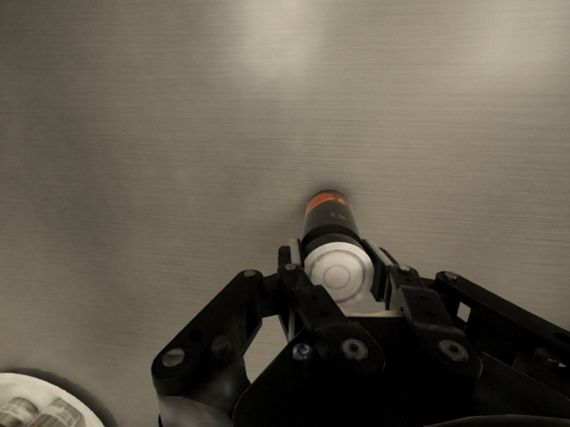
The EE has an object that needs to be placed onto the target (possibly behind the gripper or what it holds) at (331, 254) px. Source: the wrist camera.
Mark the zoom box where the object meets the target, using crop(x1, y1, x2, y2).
crop(280, 180, 410, 310)
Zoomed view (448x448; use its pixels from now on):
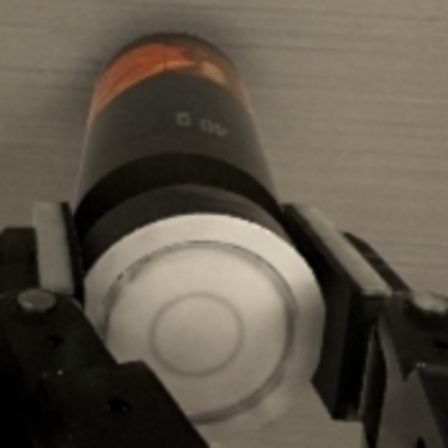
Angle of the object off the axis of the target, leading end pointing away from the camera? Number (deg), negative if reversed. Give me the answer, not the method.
+2.6
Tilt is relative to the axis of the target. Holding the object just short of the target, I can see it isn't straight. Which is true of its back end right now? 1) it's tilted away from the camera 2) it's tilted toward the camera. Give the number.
2
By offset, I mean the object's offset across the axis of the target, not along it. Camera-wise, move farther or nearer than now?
Nearer
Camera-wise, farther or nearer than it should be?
Farther
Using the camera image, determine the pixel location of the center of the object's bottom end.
[182, 297]
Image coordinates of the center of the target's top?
[177, 257]
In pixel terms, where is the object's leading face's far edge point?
[188, 400]
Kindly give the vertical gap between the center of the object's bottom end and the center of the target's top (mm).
10 mm
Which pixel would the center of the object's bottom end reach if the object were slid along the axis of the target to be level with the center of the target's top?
[180, 268]
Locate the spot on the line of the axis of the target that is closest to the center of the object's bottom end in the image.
[178, 285]
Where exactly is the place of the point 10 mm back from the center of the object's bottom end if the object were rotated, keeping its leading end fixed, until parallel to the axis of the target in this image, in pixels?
[184, 330]
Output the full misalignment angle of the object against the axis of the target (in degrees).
9.0°
